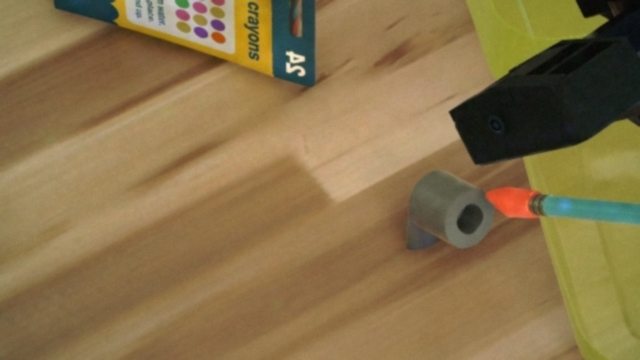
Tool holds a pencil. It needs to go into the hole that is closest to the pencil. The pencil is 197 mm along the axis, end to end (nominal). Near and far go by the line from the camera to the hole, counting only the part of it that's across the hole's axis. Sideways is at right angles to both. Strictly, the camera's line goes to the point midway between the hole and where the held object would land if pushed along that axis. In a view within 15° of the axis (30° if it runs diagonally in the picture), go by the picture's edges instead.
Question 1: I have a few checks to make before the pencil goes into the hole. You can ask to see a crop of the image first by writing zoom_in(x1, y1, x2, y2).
zoom_in(430, 130, 560, 260)
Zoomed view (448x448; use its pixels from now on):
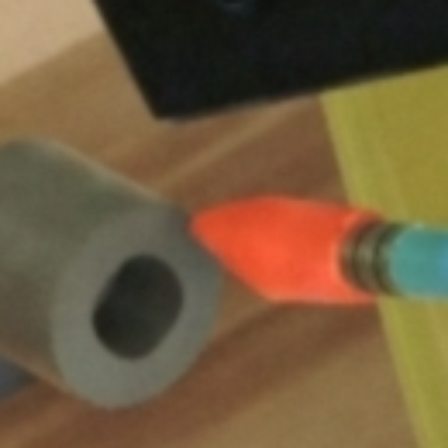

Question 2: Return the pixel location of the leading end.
(216, 243)

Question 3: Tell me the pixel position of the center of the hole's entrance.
(137, 307)

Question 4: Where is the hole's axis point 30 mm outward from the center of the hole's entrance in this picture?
(313, 403)

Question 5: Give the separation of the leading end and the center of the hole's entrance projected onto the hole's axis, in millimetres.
6.3

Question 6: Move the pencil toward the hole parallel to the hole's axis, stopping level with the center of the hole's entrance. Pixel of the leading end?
(180, 223)

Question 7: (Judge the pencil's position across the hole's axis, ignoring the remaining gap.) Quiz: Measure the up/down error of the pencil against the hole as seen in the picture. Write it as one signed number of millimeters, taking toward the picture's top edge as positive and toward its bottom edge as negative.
+10.0 mm

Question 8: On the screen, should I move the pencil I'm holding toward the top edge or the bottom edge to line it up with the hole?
bottom

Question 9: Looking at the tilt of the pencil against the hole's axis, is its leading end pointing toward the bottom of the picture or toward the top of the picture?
Down

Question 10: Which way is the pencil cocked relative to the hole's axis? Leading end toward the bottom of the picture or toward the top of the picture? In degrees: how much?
15° down
